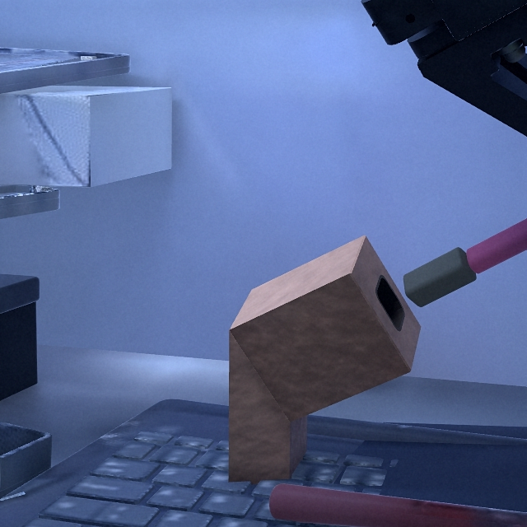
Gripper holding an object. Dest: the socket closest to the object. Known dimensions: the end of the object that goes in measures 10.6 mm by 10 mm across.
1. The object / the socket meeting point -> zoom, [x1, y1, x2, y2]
[330, 190, 510, 370]
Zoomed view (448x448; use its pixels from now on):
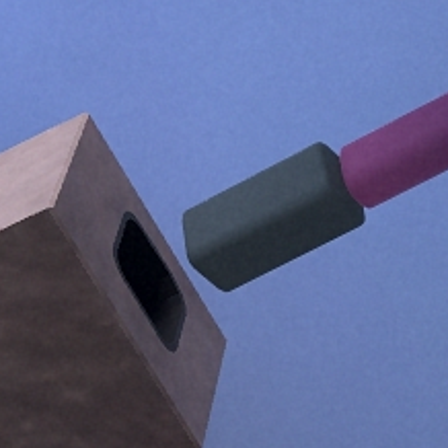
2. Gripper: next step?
Swing the object's rear end 3 deg toward the bottom of the picture and 5 deg away from the viewer, pivoting on its leading end. Roll it 27 deg clockwise, as seen from its rear end. Then slide it straight in.
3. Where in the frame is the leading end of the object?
(202, 253)
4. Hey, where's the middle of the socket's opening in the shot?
(150, 280)
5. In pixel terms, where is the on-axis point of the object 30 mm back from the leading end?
(392, 155)
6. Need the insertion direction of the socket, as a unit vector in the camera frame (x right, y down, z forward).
[-0.82, 0.40, 0.40]
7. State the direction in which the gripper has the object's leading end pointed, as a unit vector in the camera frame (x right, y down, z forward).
[-0.76, 0.44, 0.47]
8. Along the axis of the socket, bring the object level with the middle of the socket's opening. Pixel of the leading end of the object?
(150, 277)
